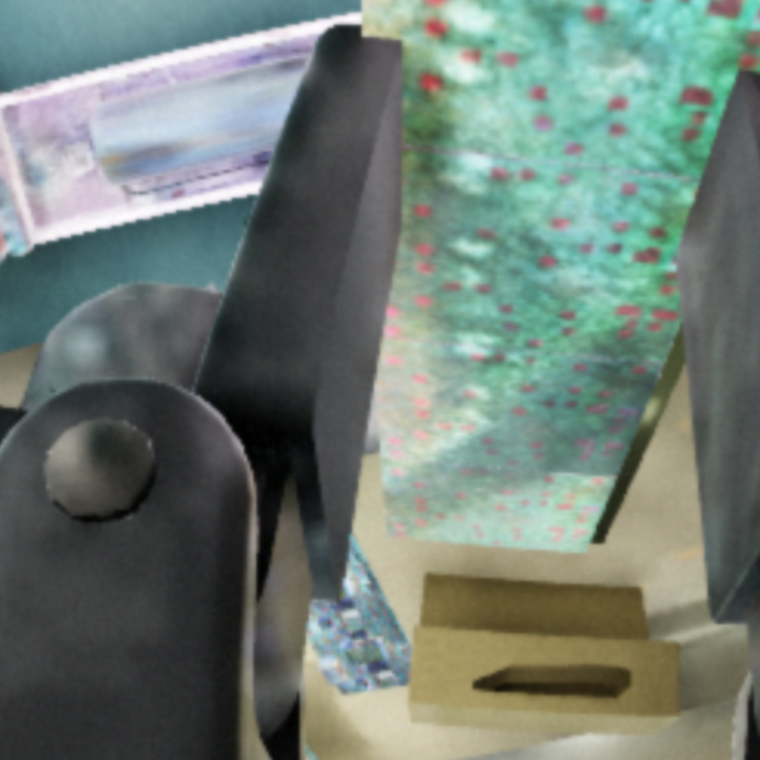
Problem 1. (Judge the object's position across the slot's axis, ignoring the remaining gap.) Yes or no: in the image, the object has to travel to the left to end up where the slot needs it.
No

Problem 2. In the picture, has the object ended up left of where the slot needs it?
Yes

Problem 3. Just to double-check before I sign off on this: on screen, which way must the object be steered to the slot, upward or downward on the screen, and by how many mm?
Downward, 4.3 mm

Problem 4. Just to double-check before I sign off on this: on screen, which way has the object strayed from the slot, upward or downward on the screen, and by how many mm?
Upward, 4.3 mm

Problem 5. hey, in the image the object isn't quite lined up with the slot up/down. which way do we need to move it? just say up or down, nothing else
down
